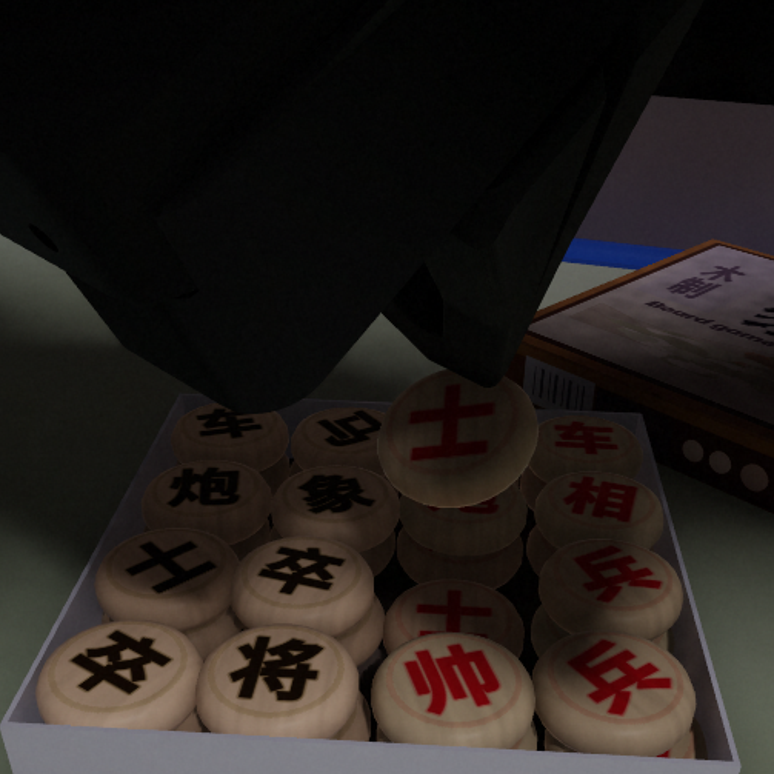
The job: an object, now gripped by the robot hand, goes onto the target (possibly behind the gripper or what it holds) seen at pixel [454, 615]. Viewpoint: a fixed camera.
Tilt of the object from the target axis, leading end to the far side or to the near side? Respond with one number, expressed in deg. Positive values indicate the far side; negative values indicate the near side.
+22
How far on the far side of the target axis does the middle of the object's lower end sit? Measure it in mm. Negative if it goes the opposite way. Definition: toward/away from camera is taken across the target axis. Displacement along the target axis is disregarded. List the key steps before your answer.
Leading end at [462, 451], target at [454, 615]
Gap along the axis ≈ 35.3 mm
Pushed straight on, it lands at [453, 614]
Its miss has a component of 0.8 px to the far side
Scale that way ≈ 3.38 px/mm
Offset = 0.8 / 3.38 = 0.2 mm
Final answer: +0.2
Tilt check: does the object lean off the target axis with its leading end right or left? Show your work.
Leading end at [462, 451]
10 mm back along its center line: [448, 412]
If it were straight, that would be at [465, 397]
The difference has a component of 15.6 px left
At about 6.2 px/mm, that's 15.6 / 6.2 = 2.5 mm
Its tail end leans asin(2.5 / 10) = 14° that way, so its leading end points right
Final answer: right
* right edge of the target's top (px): [521, 619]
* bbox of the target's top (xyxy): [387, 575, 521, 660]
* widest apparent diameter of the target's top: 134 px
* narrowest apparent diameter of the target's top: 84 px
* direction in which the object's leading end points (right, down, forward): [0.26, 0.56, 0.79]
